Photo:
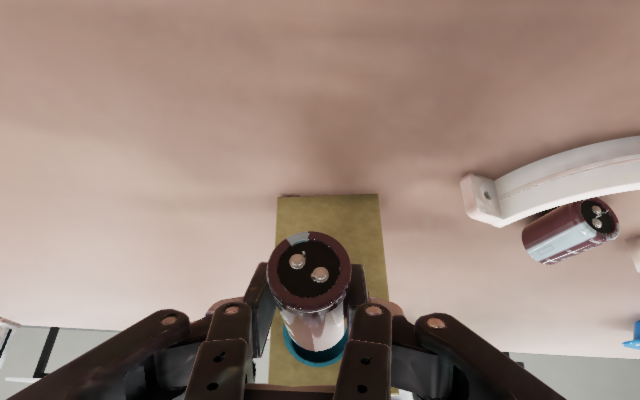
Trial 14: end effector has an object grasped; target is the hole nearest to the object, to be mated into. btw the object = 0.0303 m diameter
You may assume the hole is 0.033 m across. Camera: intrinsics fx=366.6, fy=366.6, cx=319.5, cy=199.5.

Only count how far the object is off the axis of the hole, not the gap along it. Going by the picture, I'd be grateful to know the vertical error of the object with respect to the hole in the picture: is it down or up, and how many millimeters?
Up, 1.9 mm
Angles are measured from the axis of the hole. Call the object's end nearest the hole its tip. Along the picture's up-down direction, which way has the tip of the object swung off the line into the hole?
Downward
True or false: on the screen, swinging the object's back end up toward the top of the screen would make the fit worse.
True
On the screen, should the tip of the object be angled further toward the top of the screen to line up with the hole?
Yes
